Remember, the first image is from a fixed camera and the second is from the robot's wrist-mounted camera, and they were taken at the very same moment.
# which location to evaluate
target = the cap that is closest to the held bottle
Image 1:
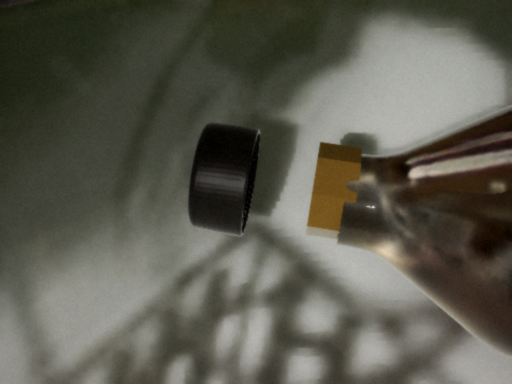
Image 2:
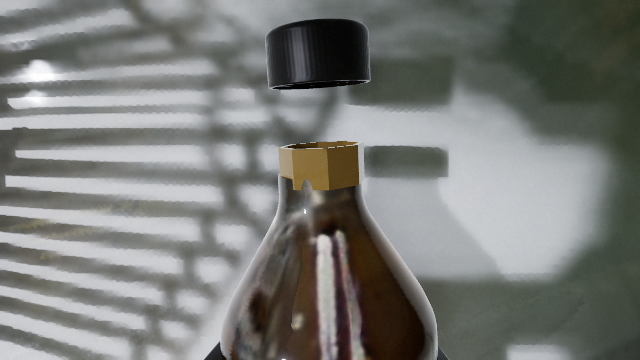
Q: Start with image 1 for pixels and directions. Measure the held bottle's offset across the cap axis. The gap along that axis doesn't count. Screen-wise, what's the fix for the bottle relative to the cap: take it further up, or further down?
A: Take it further down on the screen.
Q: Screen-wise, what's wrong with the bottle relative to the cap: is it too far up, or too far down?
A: It's too far up on the screen.
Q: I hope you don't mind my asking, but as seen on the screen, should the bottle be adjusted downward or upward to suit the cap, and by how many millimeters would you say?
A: Downward, 1.4 mm
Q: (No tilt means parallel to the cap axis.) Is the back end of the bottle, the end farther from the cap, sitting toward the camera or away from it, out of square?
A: Toward the camera
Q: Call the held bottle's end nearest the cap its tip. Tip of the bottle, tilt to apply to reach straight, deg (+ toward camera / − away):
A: 1.8°
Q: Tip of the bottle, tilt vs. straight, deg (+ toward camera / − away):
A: -1.8°
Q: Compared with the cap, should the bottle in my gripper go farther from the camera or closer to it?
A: It should go farther from the camera.
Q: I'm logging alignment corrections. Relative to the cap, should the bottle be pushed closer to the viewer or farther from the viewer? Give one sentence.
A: It should be pushed farther from the viewer.
